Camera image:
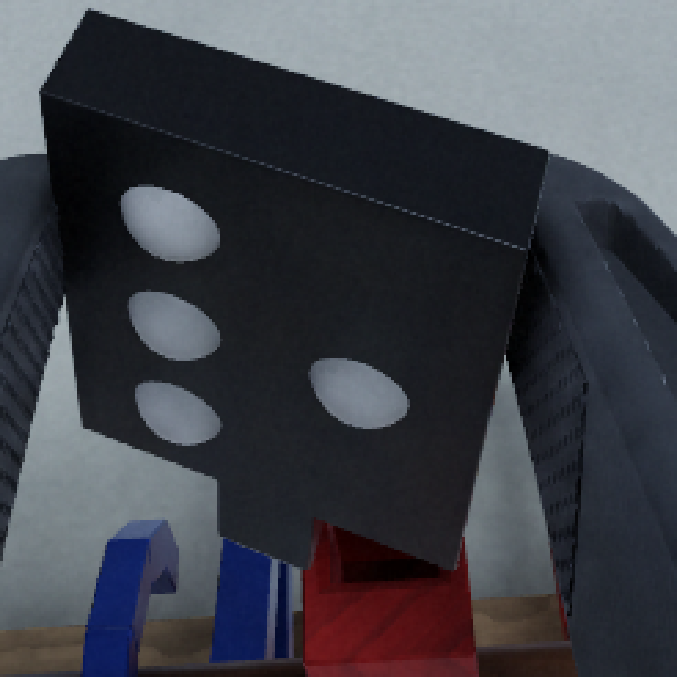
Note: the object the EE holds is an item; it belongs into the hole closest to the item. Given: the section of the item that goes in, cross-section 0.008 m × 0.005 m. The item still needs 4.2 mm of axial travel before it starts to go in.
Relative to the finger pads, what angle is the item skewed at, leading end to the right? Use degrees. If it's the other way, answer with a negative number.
0.0

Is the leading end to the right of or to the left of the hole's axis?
left

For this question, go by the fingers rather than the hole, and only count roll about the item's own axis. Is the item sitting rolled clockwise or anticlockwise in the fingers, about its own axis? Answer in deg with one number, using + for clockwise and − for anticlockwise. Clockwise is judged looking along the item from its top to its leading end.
+19.1

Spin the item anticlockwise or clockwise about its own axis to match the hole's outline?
anticlockwise

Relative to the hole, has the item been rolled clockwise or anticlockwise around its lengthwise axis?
clockwise
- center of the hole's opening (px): (381, 534)
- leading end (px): (272, 536)
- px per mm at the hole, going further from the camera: 13.0
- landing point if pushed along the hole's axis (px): (278, 556)
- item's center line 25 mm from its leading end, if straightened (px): (230, 394)
